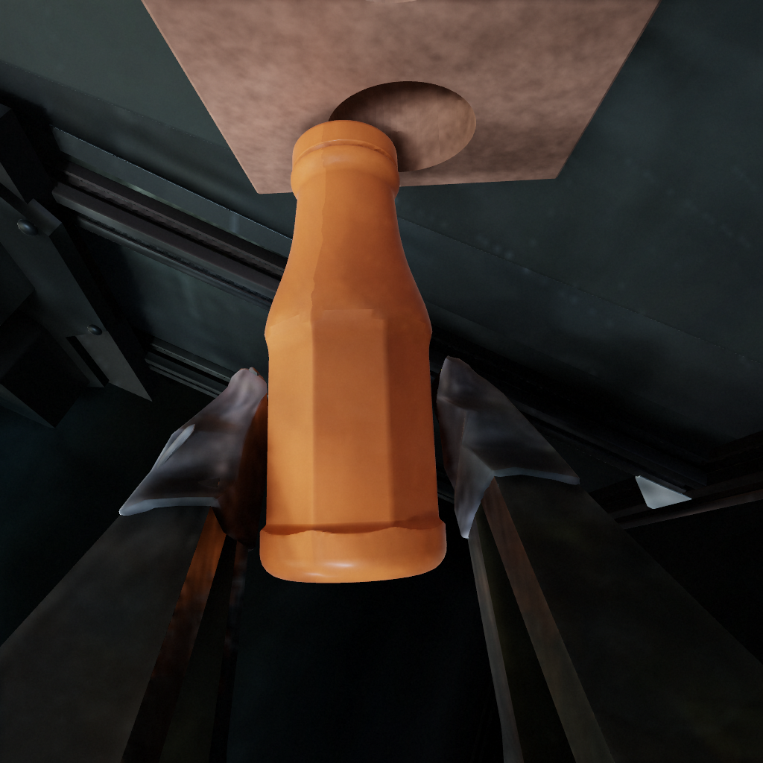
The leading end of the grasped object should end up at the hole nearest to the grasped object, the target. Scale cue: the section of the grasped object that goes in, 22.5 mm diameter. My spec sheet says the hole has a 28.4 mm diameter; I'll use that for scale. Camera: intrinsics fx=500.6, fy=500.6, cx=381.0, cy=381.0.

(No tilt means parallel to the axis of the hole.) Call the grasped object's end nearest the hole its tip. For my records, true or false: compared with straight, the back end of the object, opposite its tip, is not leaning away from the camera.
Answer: True
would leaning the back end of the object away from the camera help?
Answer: yes
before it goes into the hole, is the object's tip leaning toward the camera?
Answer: no
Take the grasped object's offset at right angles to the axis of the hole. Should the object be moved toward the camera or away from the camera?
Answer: toward the camera
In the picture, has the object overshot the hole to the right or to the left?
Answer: It has overshot to the left.
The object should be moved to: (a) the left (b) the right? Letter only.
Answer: b
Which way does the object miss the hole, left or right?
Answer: left
